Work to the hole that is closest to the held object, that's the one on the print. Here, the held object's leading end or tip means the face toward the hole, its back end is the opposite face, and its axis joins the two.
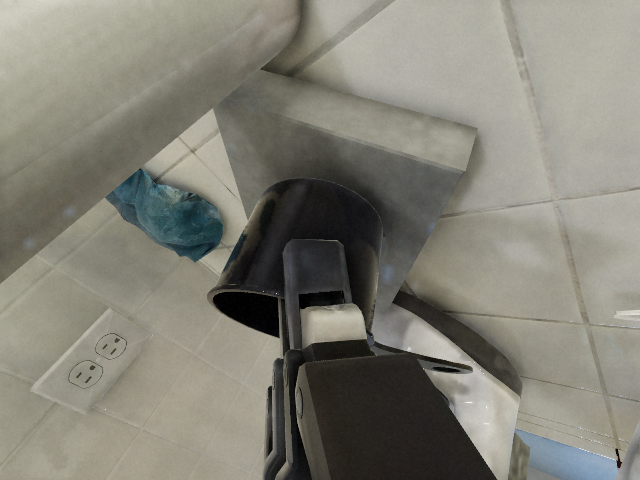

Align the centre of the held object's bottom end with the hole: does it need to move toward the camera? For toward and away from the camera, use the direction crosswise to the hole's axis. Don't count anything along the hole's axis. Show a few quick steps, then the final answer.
Leading end at [320, 219], hole at [328, 231]
Gap along the axis ≈ 8.8 mm
Pushed straight in, it lands at [327, 208]
Its miss has a component of 19.3 px toward the camera
Scale that way ≈ 0.94 px/mm
Offset = 19.3 / 0.94 = 20.5 mm
=> no

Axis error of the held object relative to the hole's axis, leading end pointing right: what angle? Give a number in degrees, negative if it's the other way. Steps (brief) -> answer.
Leading end at [320, 219]
10 mm back along its center line: [316, 233]
If it were straight, that would be at [312, 232]
The difference has a component of 4.0 px right
At about 1.83 px/mm, that's 4.0 / 1.83 = 2.2 mm
Its back end leans asin(2.2 / 10) = 13° that way, so its leading end points left
=> -13

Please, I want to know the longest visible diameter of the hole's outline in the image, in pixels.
124

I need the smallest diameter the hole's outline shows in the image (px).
68

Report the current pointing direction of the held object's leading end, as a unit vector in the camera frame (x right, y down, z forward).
[0.24, -0.83, 0.50]
